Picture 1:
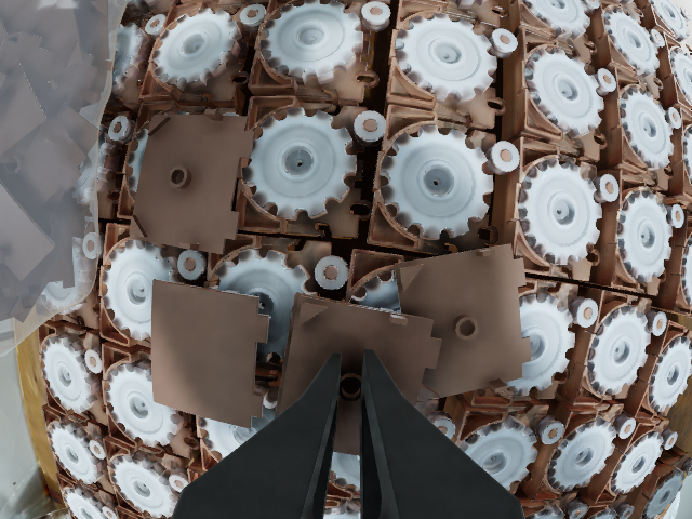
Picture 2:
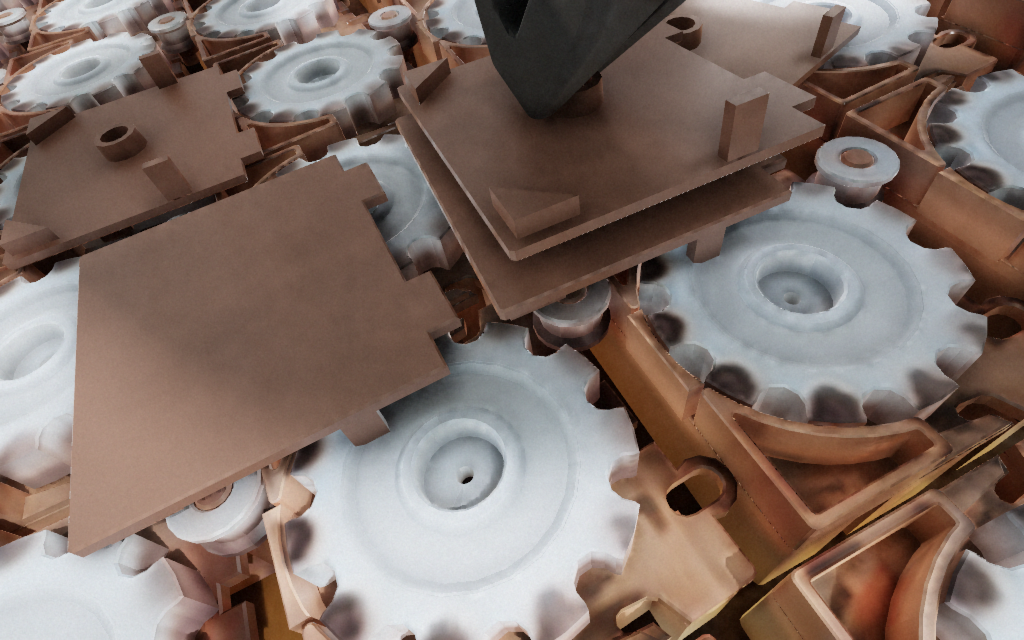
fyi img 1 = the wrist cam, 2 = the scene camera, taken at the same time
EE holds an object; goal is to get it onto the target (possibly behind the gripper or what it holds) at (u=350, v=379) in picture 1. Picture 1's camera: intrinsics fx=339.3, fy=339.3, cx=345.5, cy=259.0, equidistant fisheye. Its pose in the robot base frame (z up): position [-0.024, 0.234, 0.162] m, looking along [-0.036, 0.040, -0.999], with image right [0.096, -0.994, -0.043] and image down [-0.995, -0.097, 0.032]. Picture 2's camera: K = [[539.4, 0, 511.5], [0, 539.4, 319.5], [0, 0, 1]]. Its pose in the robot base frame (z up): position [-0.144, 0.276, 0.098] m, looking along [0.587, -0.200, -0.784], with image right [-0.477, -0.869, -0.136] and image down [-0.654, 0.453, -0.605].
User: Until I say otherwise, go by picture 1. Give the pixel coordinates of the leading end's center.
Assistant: (357, 385)

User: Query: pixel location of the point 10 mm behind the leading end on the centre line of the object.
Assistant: (358, 394)

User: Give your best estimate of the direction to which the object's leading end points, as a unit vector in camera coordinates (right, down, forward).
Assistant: [0.02, 0.04, 1.00]

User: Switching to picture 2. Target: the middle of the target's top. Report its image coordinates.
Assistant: (575, 144)

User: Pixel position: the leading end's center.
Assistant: (587, 109)

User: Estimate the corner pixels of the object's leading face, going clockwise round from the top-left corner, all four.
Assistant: (399, 97), (632, 16), (847, 127), (512, 264)

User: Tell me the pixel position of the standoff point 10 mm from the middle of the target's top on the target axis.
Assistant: (572, 91)

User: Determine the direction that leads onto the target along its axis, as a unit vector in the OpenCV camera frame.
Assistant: [0.14, 0.61, 0.78]

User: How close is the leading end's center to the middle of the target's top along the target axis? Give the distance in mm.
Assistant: 5.5 mm

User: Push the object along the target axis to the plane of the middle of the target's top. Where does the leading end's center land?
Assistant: (588, 137)

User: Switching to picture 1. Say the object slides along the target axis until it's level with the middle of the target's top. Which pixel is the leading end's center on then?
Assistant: (358, 379)

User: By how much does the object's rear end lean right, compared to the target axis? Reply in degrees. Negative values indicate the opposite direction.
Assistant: 1

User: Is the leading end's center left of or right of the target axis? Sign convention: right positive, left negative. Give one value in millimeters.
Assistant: 2.9

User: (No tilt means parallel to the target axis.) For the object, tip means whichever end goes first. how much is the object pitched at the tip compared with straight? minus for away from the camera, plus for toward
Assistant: -4°

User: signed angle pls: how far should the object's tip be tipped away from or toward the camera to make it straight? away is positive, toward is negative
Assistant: -4°

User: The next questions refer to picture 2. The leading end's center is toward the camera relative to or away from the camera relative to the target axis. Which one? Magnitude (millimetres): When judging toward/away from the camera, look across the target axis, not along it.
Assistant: 1.7 mm away

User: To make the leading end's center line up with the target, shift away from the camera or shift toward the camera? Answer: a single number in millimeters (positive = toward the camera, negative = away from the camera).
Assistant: 1.7
